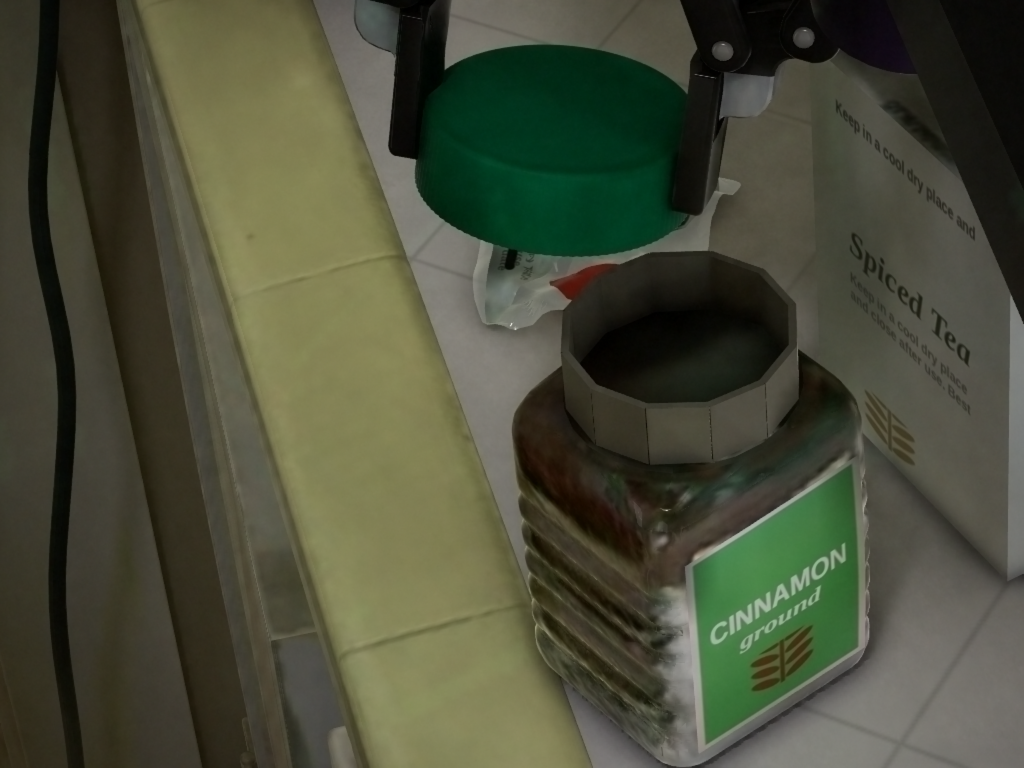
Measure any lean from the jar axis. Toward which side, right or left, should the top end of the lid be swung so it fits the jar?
left

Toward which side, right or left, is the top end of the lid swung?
right

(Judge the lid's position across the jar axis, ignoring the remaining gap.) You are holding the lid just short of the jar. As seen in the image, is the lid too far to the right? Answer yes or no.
No

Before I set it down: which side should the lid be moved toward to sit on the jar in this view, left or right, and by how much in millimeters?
Right, 27.6 millimeters

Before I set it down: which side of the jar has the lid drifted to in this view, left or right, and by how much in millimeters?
Left, 27.6 millimeters

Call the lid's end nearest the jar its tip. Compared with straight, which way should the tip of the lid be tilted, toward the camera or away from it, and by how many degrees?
Away from the camera, 10°

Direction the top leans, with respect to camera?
Away from the camera.

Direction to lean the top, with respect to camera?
Toward the camera.

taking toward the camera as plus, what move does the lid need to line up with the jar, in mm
-1.1 mm

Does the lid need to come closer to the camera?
No.

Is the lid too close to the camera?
Yes.
